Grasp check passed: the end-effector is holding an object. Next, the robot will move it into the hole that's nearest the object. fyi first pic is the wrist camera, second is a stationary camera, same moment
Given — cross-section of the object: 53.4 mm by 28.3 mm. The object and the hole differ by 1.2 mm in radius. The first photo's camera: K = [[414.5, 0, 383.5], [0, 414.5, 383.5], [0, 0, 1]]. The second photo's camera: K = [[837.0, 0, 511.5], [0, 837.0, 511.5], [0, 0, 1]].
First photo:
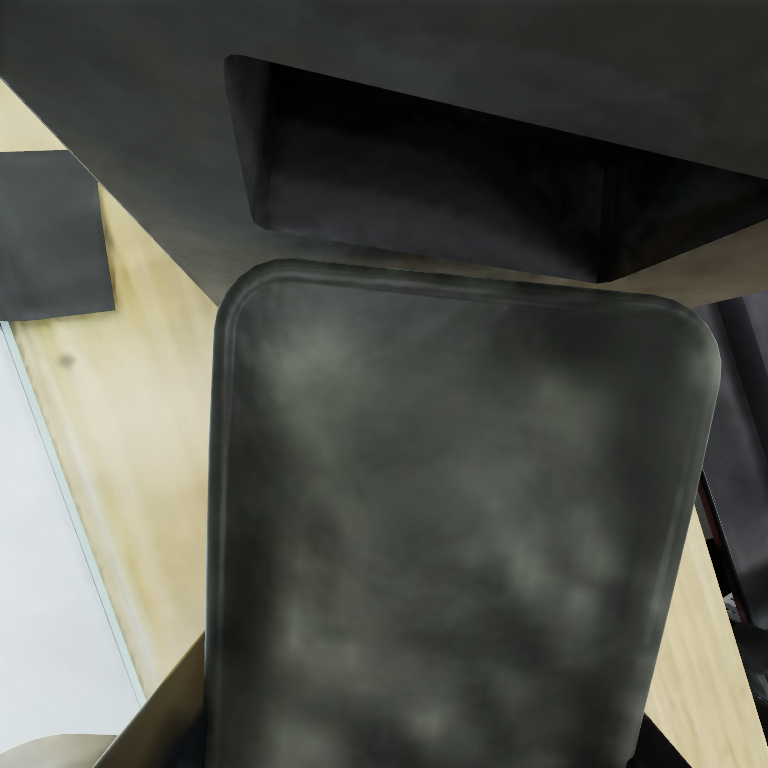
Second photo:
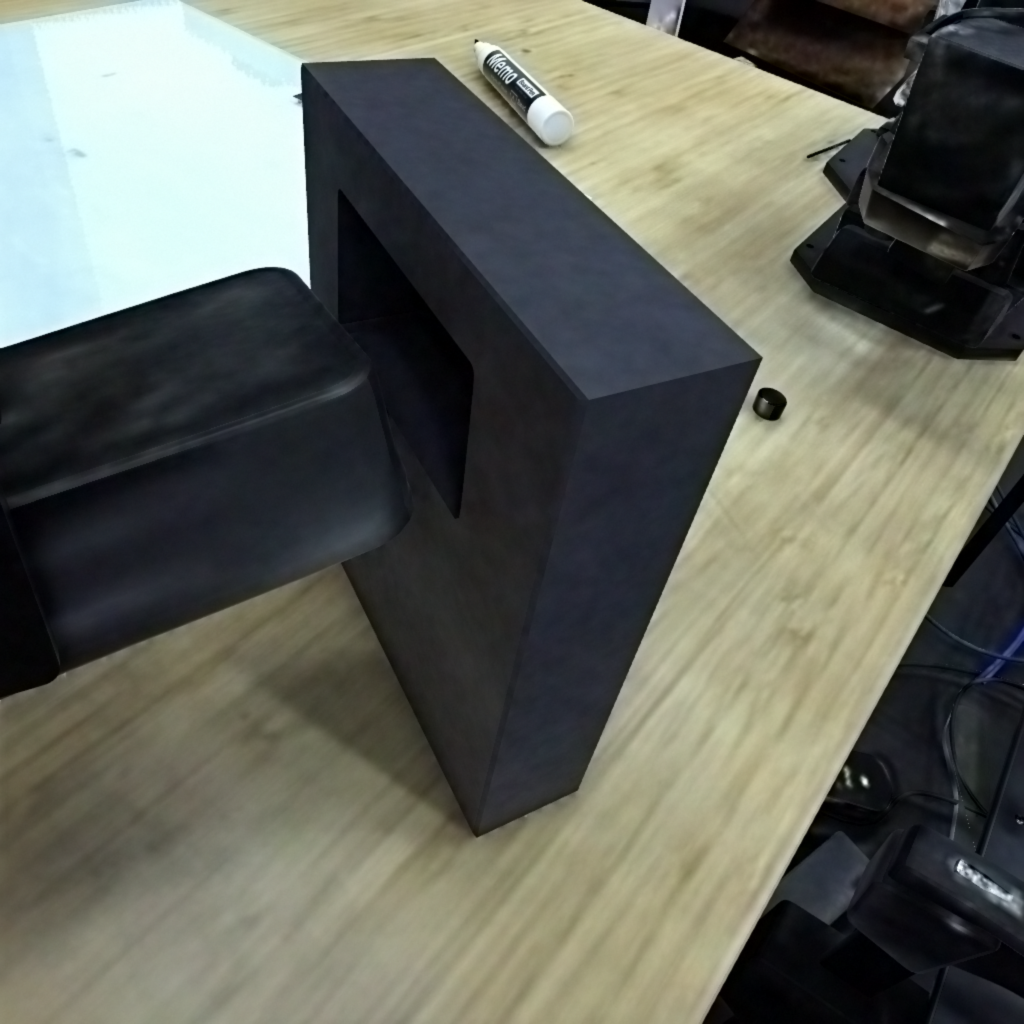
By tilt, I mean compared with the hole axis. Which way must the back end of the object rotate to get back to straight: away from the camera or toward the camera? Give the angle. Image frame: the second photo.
Toward the camera, 5°

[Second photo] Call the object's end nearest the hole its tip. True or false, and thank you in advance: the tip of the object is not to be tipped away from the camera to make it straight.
False

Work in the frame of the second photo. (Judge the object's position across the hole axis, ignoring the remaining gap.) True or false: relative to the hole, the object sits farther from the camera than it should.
True

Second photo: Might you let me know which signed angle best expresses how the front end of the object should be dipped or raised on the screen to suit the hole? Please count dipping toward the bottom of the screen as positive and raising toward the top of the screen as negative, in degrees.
+8°

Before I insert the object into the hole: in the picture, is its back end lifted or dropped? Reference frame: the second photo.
Dropped

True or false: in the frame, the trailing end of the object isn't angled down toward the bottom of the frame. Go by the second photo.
False

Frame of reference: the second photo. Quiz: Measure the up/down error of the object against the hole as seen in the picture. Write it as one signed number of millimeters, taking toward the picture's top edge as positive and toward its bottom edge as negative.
-4.4 mm

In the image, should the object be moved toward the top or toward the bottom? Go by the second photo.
Top
